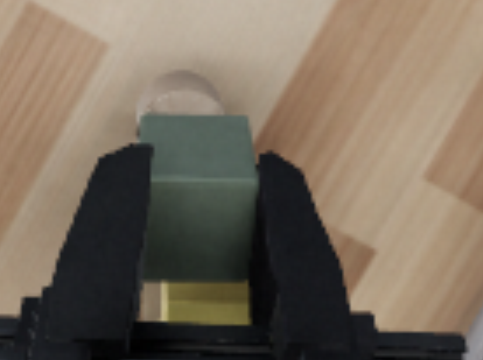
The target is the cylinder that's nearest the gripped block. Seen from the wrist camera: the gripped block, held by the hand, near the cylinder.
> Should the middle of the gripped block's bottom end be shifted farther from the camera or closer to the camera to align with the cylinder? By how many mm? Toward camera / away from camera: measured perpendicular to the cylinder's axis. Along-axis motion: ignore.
Farther, 3.1 mm
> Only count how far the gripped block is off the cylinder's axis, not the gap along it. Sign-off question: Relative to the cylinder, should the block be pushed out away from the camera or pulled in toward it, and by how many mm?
Out away from the camera, 3.1 mm
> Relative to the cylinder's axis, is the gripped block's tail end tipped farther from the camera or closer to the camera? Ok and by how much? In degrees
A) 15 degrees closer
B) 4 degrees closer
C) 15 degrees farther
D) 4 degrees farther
C
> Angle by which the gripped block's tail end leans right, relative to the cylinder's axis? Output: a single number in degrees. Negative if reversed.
-6
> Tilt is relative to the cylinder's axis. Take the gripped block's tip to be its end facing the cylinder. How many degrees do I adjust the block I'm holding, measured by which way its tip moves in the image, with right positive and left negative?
-6°
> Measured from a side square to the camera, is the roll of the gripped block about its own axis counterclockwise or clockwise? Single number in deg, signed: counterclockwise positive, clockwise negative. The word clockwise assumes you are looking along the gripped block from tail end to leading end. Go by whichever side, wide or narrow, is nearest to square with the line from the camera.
-4
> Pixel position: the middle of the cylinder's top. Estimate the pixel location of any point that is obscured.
(184, 137)
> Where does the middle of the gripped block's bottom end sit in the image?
(192, 161)
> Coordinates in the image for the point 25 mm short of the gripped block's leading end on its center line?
(194, 227)
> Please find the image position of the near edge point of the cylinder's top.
(174, 90)
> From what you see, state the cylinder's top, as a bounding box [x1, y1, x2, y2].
[136, 90, 231, 183]
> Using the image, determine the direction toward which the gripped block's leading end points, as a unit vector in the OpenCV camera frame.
[-0.05, -0.40, 0.92]
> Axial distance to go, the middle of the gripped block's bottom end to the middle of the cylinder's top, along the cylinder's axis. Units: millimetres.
Can't tell exactly from this far: roughly 16 to 39 mm. A closer look would settle it.
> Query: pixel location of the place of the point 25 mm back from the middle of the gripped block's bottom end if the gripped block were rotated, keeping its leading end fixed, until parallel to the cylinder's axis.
(200, 198)
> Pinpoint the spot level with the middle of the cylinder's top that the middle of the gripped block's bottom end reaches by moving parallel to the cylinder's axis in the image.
(185, 126)
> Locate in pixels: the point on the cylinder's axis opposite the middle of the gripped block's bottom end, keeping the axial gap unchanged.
(191, 173)
